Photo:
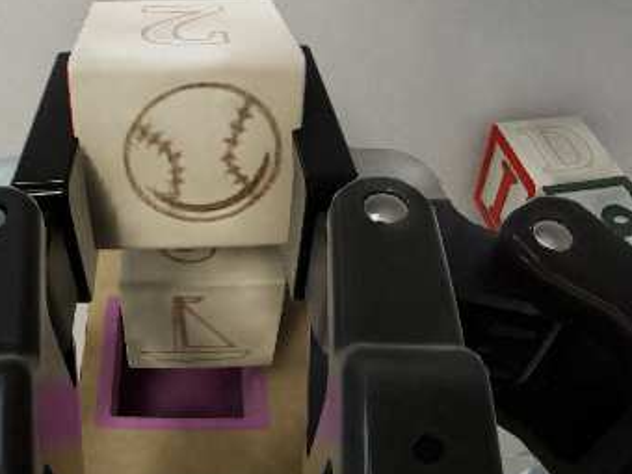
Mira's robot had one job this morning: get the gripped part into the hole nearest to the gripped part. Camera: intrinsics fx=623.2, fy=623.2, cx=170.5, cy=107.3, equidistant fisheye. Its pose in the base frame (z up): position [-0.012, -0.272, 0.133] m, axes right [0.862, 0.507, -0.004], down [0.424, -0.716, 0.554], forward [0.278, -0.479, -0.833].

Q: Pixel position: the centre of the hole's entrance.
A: [182, 359]
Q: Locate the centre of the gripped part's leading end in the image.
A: [186, 197]
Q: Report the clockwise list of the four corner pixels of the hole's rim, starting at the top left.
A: [119, 306], [246, 307], [255, 417], [109, 416]
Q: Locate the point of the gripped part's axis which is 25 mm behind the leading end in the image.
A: [184, 54]
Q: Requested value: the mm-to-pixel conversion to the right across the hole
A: 4.4
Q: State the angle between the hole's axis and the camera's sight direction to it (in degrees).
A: 33 degrees
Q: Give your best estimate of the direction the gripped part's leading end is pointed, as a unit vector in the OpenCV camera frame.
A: [0.02, 0.91, 0.42]
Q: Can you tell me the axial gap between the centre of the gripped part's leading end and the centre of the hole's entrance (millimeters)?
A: 52.3 mm
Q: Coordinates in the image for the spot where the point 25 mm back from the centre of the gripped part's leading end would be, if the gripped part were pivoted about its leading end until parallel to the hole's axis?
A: [191, 66]
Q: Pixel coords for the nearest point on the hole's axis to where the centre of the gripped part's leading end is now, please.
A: [190, 188]
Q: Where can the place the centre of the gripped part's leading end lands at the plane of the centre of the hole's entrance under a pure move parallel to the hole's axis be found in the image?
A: [180, 368]
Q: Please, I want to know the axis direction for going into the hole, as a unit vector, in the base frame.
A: [0.50, -0.87, 0.00]
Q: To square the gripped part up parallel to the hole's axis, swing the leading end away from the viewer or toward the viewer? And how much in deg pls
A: Away, 9 degrees
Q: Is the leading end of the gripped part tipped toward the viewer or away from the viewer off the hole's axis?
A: Toward
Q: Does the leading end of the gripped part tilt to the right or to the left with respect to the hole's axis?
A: Right
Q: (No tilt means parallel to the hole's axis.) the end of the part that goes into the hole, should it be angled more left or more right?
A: left
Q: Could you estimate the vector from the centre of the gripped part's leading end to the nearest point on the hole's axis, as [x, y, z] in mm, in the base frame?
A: [0.5, 0.3, -2.4]
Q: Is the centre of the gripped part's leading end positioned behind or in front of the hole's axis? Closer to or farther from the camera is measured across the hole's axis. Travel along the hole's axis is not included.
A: In front
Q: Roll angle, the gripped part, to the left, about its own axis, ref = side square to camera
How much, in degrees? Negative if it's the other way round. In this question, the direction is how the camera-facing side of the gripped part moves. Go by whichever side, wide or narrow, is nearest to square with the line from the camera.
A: -1
